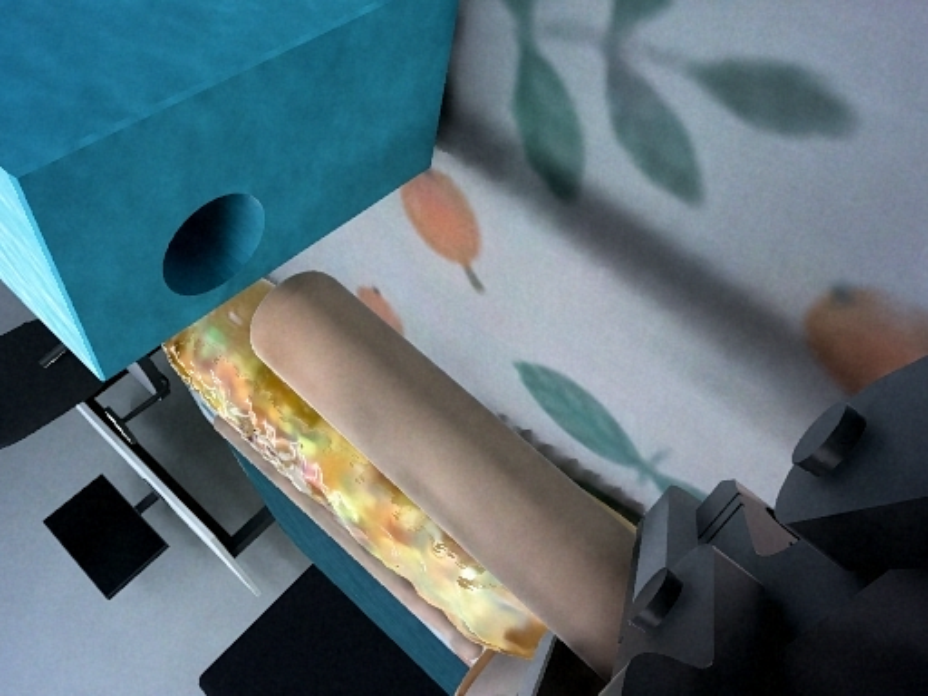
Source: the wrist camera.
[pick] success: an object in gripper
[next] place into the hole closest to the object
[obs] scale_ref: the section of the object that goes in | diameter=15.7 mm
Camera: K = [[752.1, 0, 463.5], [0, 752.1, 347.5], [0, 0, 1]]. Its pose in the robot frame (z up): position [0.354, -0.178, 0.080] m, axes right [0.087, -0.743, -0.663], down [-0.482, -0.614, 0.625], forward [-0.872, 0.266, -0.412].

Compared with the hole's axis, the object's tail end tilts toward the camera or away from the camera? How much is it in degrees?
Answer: Toward, 1.3°
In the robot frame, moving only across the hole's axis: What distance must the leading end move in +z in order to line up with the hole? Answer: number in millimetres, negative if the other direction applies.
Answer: 2
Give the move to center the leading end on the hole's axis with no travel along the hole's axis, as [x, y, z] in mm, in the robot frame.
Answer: [6.9, 0.0, 2.3]
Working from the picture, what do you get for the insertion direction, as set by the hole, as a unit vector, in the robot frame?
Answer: [0.00, 1.00, 0.00]
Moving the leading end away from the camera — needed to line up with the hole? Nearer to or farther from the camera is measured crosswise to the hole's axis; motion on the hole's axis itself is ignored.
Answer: No
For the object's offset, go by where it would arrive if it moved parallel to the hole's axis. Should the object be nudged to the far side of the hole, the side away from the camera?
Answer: No
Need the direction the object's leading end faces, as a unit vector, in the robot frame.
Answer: [-0.02, 1.00, -0.01]
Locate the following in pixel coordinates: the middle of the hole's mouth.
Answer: (216, 245)
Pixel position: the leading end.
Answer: (278, 300)
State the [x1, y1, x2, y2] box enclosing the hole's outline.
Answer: [162, 193, 264, 295]
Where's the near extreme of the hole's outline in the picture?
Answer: (186, 219)
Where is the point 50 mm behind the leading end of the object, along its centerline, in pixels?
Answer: (538, 533)
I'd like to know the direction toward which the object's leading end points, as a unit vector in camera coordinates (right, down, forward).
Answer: [-0.74, -0.61, 0.29]
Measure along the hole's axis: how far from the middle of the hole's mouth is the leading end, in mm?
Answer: 9 mm
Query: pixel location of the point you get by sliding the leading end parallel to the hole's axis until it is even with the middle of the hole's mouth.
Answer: (237, 265)
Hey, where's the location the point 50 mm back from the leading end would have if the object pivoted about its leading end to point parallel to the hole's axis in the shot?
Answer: (540, 531)
